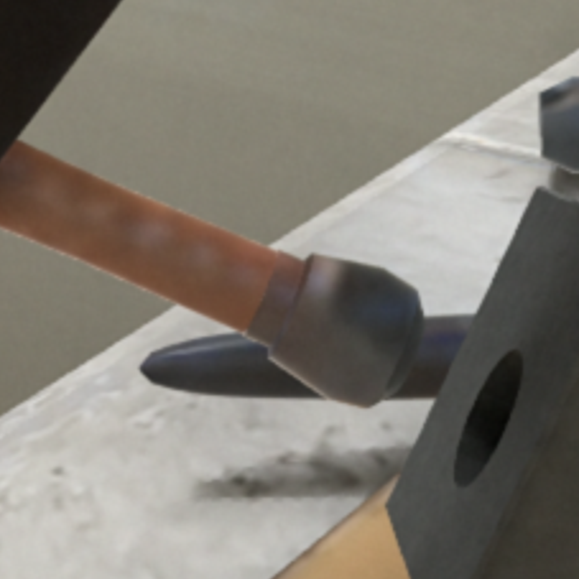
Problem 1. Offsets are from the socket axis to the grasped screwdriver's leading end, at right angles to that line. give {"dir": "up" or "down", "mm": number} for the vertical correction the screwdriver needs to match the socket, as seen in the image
{"dir": "down", "mm": 2}

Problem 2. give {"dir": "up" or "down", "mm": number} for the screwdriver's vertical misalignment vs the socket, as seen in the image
{"dir": "up", "mm": 2}
